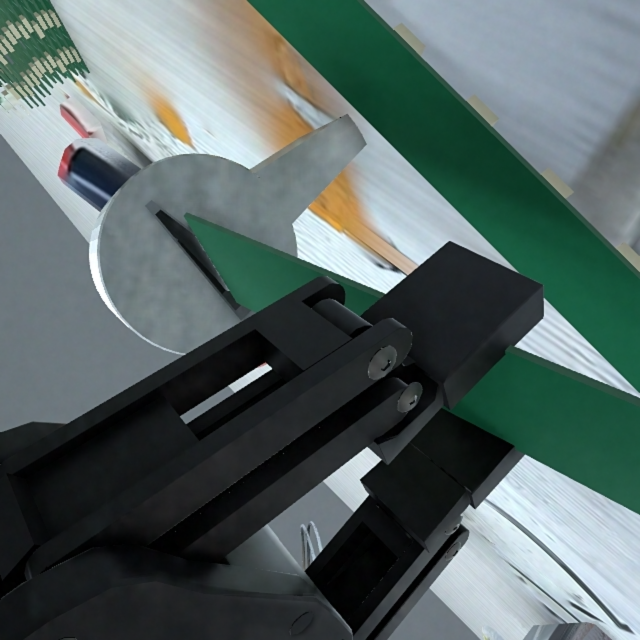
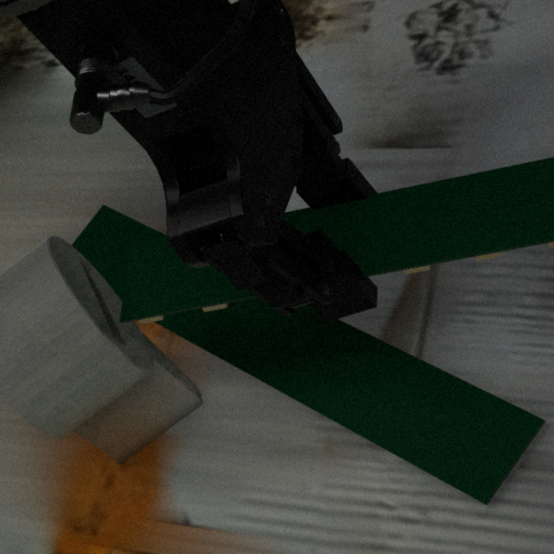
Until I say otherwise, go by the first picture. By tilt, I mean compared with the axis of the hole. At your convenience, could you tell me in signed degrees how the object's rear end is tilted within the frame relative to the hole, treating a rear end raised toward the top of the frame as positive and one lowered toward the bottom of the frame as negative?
-17°
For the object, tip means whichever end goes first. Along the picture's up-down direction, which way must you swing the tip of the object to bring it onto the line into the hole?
Downward
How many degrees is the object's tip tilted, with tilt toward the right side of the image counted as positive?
-23°
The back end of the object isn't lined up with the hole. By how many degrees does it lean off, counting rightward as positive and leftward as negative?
+23°
